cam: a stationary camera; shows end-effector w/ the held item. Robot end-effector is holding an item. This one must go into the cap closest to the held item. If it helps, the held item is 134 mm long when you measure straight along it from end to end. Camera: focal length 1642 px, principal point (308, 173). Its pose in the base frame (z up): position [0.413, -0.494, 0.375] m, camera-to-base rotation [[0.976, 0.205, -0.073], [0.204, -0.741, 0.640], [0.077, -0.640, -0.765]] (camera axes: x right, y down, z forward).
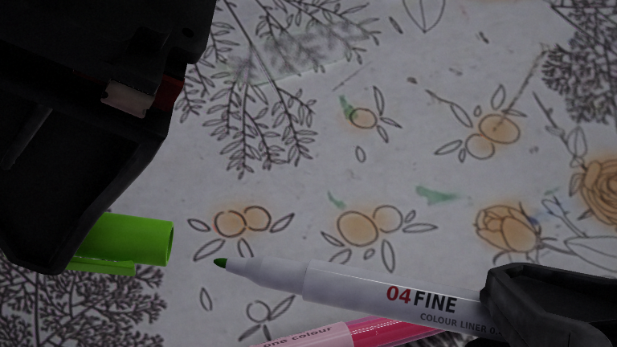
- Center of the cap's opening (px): (169, 244)
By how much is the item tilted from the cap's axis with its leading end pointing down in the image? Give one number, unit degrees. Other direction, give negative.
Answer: -4
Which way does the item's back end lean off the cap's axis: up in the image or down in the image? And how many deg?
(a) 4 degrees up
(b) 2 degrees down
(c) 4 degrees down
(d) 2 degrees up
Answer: c
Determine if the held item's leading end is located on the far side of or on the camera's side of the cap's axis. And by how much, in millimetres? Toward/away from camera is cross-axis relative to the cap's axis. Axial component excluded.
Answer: Unclear from this view: somewhere between 9 mm to the camera's side and 4 mm to the far side. I'd look again from closer, or from another side.
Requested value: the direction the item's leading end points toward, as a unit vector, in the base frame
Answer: [-0.99, 0.08, -0.13]
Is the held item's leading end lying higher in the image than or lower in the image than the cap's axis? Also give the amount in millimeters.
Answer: 3 mm lower
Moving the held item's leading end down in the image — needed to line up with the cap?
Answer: No
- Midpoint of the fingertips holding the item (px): (472, 327)
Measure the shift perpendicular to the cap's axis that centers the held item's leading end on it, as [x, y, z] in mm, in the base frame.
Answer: [-0.5, 5.2, -2.7]
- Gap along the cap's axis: 11 mm
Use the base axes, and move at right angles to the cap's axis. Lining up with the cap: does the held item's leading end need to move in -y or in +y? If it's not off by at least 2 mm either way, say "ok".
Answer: +y
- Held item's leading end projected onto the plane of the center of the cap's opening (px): (166, 254)
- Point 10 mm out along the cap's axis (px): (210, 249)
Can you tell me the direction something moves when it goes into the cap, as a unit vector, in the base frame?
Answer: [-0.99, -0.10, 0.00]
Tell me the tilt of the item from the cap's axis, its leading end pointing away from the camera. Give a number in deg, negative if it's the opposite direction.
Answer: 12
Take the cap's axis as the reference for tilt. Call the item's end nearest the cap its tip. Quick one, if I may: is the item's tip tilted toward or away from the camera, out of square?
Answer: Away
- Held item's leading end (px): (213, 260)
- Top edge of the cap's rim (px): (172, 226)
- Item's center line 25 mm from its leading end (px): (313, 281)
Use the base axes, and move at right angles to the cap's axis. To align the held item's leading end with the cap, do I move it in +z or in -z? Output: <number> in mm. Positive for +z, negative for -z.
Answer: -3
